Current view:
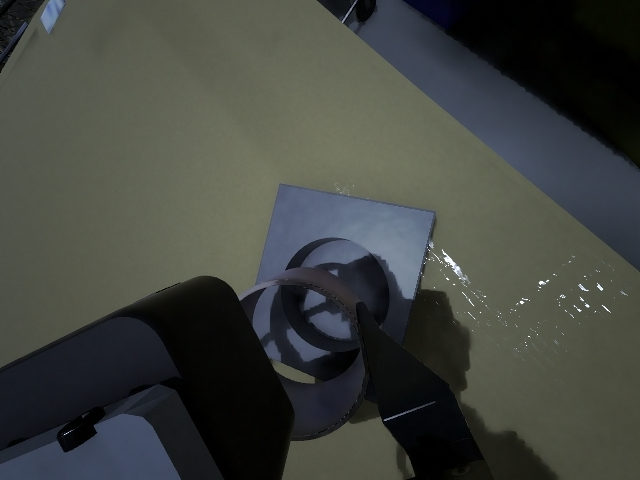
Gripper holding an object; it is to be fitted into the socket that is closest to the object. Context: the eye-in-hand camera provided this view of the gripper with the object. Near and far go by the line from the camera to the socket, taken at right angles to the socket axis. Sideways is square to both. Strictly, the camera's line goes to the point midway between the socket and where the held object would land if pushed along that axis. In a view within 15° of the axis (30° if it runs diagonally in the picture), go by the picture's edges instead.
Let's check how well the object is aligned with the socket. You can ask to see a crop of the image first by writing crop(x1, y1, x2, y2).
crop(200, 200, 470, 470)
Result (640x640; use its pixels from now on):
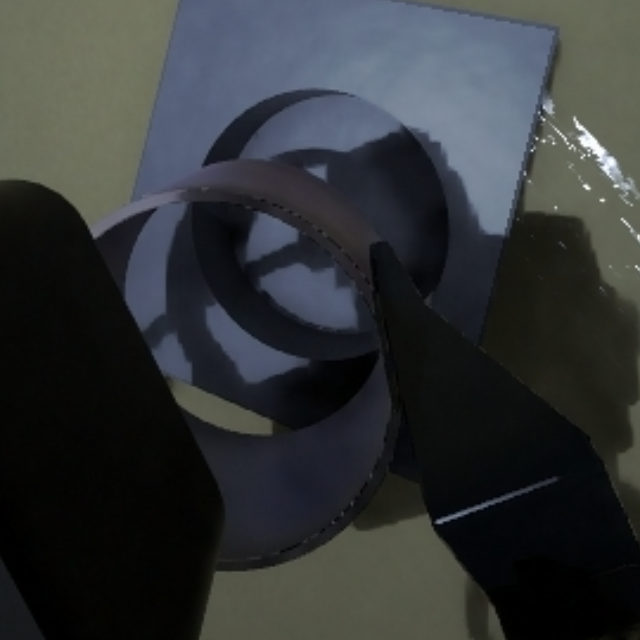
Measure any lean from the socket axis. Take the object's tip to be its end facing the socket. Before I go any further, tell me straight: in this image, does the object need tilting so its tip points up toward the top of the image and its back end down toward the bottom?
No
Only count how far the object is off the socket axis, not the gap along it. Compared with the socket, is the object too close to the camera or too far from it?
Too far
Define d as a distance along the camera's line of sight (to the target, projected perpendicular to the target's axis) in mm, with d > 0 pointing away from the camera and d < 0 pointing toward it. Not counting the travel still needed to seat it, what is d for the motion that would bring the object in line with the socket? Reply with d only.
-20.8
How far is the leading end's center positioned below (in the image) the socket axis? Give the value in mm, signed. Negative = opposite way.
12.4
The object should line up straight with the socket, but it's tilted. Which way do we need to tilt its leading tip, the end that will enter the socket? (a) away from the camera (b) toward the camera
b
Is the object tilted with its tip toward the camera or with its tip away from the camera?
It's tilted 6° with its tip away from the camera.
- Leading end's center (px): [252, 301]
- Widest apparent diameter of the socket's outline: 273 px
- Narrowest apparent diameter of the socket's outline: 254 px
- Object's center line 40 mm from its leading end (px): [216, 364]
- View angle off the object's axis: 23 degrees
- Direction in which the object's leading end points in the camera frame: [0.15, -0.03, 0.99]
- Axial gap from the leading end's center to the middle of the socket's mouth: 18.2 mm
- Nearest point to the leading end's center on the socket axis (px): [293, 229]
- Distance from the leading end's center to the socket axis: 24.2 mm
